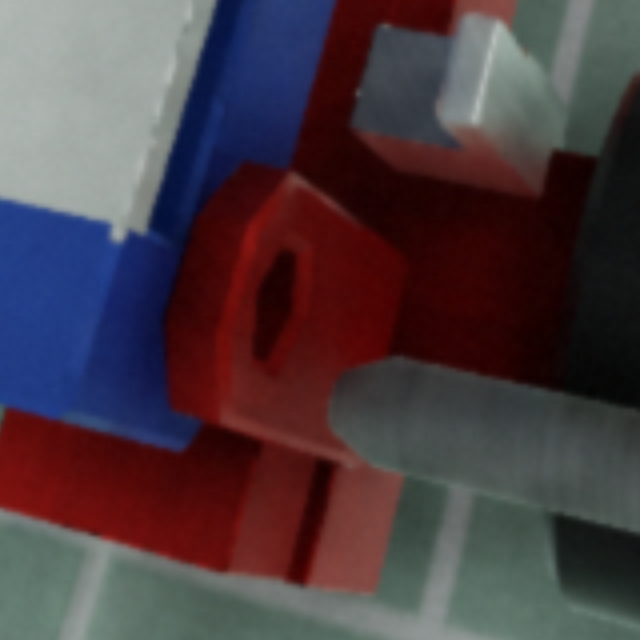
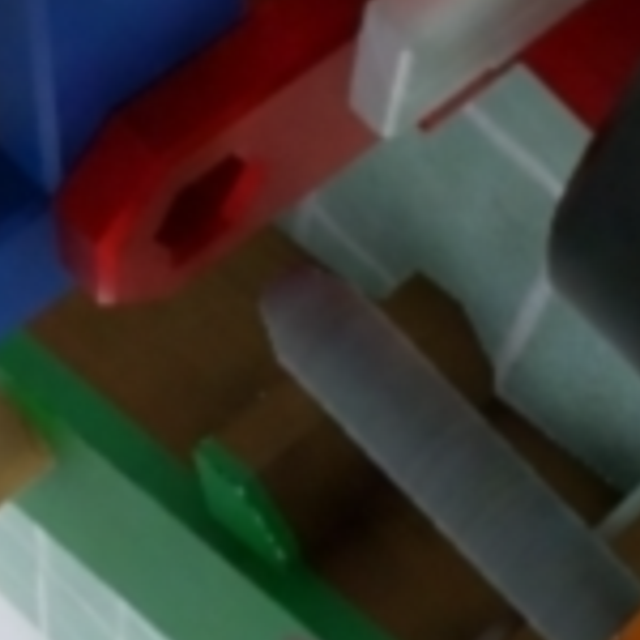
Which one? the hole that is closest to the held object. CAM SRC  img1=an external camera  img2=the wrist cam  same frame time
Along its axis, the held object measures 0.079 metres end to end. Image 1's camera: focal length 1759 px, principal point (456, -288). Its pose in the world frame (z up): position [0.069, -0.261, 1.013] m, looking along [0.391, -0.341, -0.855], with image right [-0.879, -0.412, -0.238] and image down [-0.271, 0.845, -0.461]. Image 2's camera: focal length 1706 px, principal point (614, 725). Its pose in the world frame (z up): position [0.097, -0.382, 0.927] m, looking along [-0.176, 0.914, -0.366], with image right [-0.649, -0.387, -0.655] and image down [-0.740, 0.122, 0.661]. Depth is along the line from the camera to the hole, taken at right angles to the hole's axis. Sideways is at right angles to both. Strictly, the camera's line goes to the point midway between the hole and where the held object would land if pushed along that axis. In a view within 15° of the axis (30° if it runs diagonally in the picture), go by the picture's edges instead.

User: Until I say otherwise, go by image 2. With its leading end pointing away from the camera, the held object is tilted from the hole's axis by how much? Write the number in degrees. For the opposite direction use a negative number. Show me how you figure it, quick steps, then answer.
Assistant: If it were straight, the held object would be seen about 72° from end-on
It's seen about 71° from end-on
Its back end leans 72 - 71 = 1° closer to the camera, so its leading end points farther from the camera
So: 1

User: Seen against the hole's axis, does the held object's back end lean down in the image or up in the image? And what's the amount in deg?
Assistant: Down, 1 deg

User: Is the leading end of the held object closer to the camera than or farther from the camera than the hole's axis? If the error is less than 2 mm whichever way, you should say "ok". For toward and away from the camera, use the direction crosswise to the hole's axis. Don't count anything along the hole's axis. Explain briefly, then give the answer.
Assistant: Image 2: leading end at (280, 283), hole at (206, 209)
Image 1: leading end at (338, 400), hole at (283, 304)
Let g be the gap along the axis, d the offset away from image 2's camera, and s the offset downward in image 2
s ≈ 0.0 mm
In image 2 it looks 7.3 mm out along the axis: 0.93 g + 0.36 d = 7.3
In image 1 it looks 5.8 mm across the axis (down is positive): 0.95 d + 0.33 s = 5.8
Solving: g = 5.5 mm, d = 6.1 mm
So: Farther
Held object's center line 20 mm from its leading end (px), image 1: (587, 459)
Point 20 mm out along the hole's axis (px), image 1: (527, 362)
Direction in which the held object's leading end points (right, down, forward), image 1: [-0.94, -0.08, 0.34]
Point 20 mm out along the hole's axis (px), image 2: (403, 405)
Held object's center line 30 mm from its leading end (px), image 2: (553, 569)
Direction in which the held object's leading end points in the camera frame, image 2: [-0.69, -0.72, 0.02]
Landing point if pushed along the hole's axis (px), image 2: (228, 232)
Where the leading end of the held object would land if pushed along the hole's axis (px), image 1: (273, 383)
